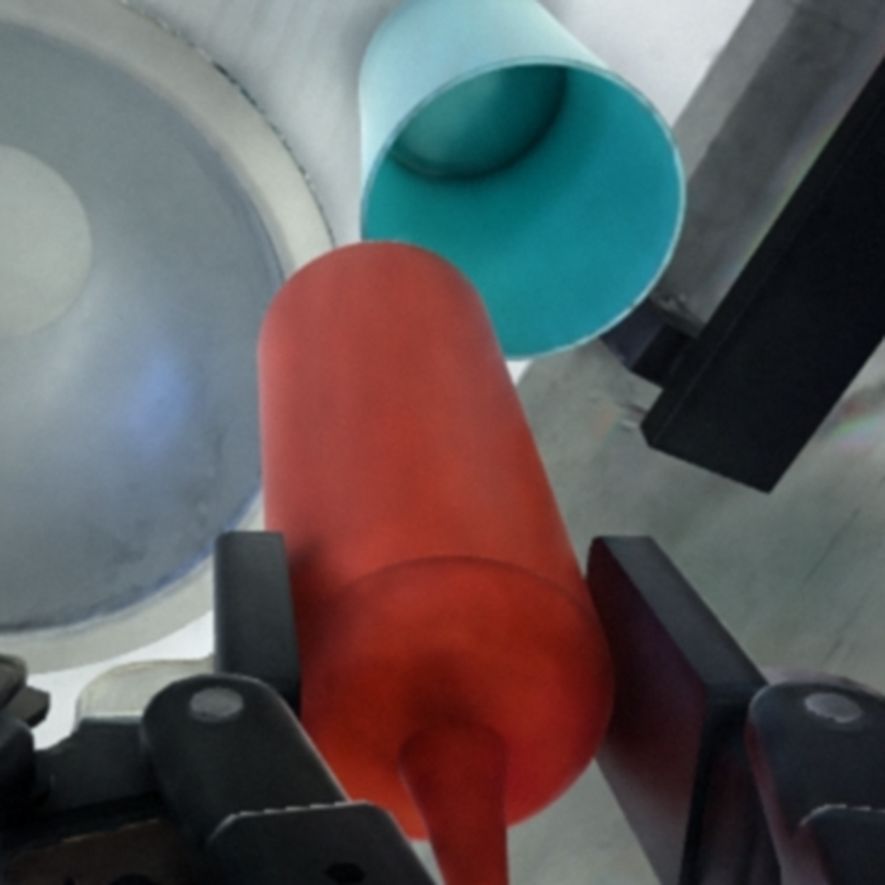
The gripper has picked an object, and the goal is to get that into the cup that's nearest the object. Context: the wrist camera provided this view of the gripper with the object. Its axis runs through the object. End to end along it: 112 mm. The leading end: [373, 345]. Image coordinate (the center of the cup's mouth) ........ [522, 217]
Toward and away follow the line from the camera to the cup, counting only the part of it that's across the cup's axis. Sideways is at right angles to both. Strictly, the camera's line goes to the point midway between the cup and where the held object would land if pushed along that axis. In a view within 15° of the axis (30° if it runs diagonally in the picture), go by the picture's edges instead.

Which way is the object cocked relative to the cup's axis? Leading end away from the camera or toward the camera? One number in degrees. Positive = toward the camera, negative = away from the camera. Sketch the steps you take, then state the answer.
If it were straight, the object would be seen about 27° from end-on
It's seen about 26° from end-on
Its rear end leans 27 - 26 = 1° toward the camera, so its leading end points away from the camera
=> -1
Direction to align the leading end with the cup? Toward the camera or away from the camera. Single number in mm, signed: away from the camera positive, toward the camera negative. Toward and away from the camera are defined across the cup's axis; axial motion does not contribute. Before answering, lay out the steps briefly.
Leading end at [373, 345], cup at [522, 217]
Gap along the axis ≈ 15.9 mm
Pushed straight in, it lands at [364, 299]
Its miss has a component of 28.4 px away from the camera
Scale that way ≈ 5.93 px/mm
Offset = 28.4 / 5.93 = 4.8 mm
=> -4.8
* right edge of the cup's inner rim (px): [677, 166]
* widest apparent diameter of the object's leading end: 233 px
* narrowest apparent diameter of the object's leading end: 207 px
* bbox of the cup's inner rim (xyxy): [366, 64, 678, 356]
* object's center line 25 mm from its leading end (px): [389, 426]
